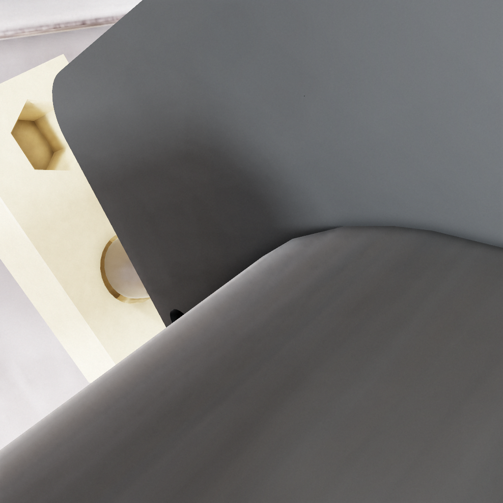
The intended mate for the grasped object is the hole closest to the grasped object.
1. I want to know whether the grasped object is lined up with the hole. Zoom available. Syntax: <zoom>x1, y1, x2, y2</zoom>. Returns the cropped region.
<zoom>70, 180, 210, 320</zoom>
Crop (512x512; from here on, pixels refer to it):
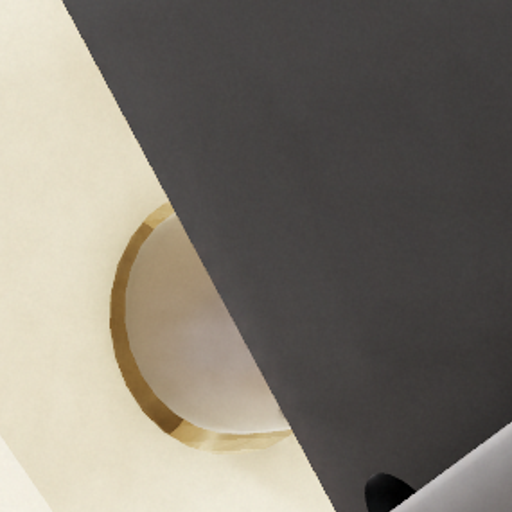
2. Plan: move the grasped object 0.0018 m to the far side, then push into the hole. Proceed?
Not yet. Tilt the grasped object's tail end 3 deg toward the bottom of the picture, pivoting on its leading end. Then make that move, and guide it straight in.
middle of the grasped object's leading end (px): (224, 317)
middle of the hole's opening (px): (230, 319)
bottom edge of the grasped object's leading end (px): (242, 434)
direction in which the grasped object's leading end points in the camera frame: [-0.67, 0.14, 0.73]
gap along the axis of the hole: 0.0015 m
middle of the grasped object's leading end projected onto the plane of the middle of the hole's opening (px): (216, 318)
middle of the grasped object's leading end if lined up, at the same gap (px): (237, 318)
